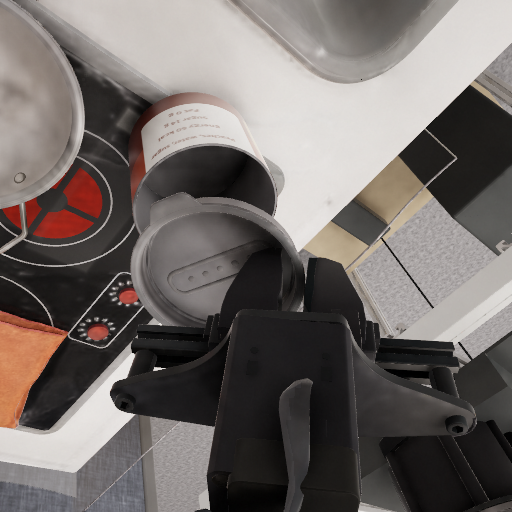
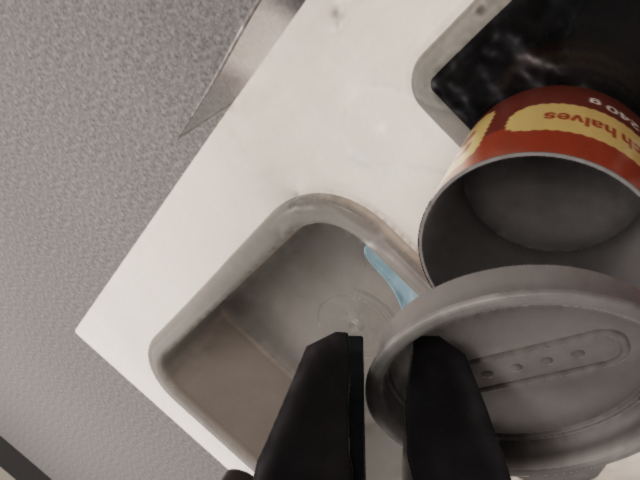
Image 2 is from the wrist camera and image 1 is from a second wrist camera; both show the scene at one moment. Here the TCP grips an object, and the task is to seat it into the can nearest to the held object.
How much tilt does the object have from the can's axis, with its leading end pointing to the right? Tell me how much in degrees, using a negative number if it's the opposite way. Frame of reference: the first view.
16.7
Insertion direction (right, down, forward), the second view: [0.41, -0.53, 0.74]
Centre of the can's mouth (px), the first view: [207, 209]
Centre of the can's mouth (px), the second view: [532, 260]
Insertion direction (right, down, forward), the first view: [-0.23, -0.64, 0.74]
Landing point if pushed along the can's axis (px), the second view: [535, 262]
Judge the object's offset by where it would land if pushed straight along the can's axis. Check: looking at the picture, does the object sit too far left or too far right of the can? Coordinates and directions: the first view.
Too far left
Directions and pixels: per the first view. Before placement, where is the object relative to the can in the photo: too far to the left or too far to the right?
It's too far to the left.
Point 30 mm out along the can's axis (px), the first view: [218, 251]
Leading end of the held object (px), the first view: [220, 266]
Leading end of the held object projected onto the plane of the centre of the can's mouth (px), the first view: [205, 208]
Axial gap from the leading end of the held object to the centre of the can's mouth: 39.6 mm
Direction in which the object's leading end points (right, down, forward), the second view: [0.10, -0.66, 0.75]
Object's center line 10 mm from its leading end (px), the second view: [523, 401]
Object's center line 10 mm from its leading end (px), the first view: [217, 281]
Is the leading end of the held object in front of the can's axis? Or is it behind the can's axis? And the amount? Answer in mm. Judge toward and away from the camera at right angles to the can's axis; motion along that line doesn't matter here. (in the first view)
In front, 0.5 mm
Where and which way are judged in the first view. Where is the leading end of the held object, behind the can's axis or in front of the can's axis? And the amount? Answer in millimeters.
In front, 0.5 mm
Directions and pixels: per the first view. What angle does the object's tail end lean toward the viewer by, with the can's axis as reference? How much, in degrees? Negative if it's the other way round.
9.7
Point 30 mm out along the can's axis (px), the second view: [517, 331]
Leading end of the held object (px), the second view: [515, 362]
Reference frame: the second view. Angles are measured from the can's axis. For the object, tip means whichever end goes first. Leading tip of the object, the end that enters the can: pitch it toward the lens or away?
Away
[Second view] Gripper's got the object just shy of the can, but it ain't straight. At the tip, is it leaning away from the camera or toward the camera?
Toward
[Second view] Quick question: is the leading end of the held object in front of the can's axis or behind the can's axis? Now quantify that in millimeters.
Behind, 0.4 mm
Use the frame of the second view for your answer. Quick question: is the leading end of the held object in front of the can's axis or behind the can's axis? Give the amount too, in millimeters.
Behind, 0.4 mm
